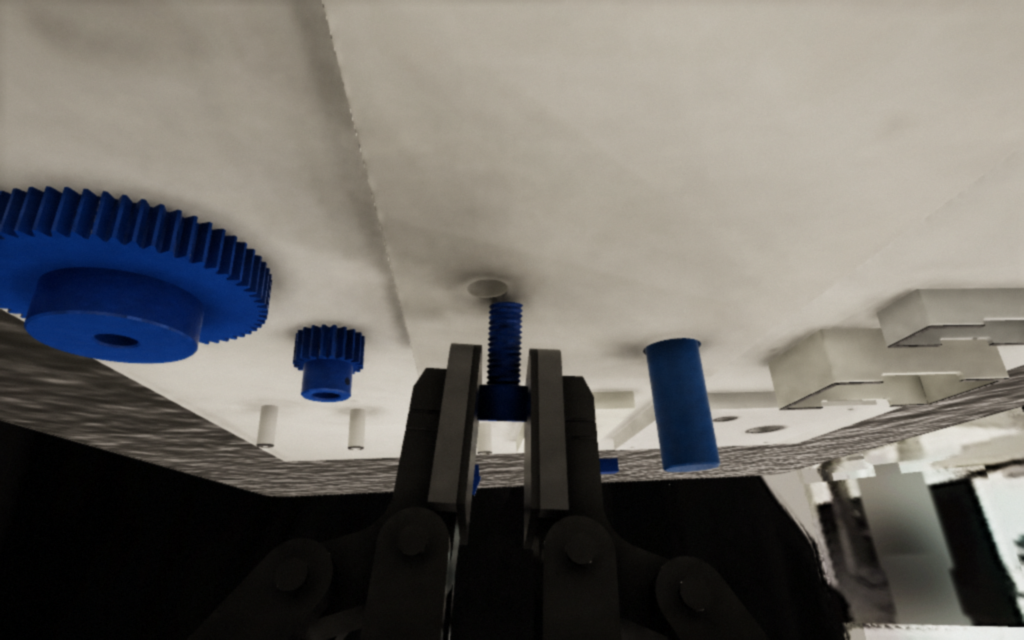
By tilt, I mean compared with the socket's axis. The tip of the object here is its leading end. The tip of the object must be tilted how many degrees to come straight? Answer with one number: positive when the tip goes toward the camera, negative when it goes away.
-13°
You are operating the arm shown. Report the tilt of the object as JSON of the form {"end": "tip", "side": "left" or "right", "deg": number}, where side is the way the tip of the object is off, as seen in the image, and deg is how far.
{"end": "tip", "side": "right", "deg": 4}
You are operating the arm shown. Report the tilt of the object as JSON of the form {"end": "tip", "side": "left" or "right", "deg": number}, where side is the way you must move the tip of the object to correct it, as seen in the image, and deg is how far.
{"end": "tip", "side": "left", "deg": 4}
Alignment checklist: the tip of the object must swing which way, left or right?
left
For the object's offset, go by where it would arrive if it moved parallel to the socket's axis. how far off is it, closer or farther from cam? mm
farther, 4 mm
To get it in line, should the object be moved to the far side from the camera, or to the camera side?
To the camera side, 4 mm.
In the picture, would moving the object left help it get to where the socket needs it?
Yes
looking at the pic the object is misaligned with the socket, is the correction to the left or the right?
to the left
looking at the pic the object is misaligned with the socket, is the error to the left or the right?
to the right
